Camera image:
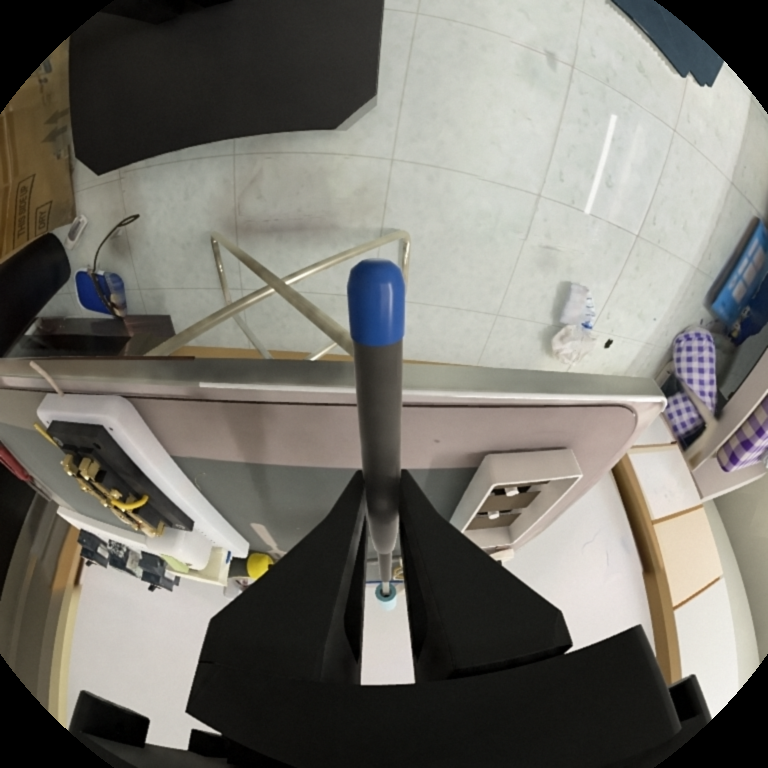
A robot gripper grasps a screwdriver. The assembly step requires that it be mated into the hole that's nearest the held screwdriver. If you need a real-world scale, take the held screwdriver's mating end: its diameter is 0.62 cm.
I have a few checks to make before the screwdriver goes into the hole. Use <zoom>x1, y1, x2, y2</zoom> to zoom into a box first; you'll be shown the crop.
<zoom>330, 530, 430, 630</zoom>
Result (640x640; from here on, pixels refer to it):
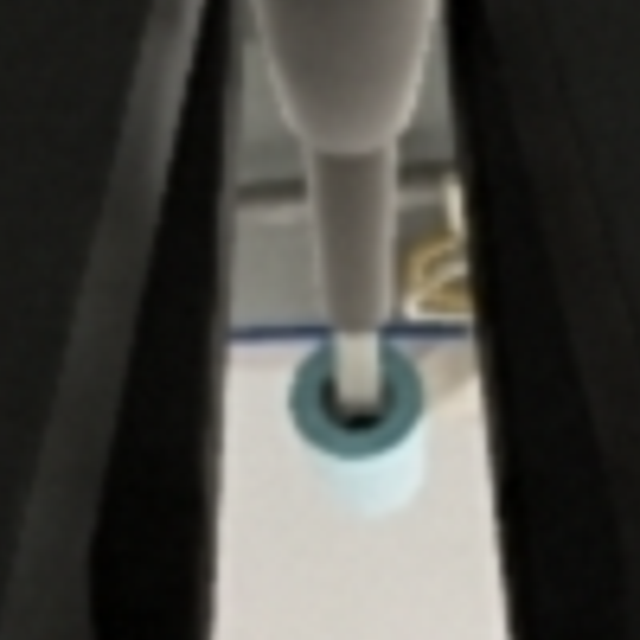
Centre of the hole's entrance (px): (356, 397)
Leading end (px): (358, 398)
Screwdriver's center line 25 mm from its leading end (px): (355, 319)
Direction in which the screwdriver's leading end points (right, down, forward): [0.02, 0.81, 0.59]
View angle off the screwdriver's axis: 17 degrees

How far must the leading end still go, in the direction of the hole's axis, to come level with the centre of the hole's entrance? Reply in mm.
Unclear when looking along the axis: probably 0 to 8 mm. A look from the side would help.
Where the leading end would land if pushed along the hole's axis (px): (359, 402)
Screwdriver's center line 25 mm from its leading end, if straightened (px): (351, 355)

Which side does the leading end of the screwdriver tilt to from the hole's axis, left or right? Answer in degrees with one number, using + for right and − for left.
-1

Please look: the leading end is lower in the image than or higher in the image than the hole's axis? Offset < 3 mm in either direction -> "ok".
ok

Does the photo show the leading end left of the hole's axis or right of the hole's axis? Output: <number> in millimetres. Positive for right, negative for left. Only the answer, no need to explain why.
+0.3

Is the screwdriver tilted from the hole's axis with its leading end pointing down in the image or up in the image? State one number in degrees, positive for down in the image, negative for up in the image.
+8

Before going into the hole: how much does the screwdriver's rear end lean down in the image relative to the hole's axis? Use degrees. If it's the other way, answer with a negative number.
-8
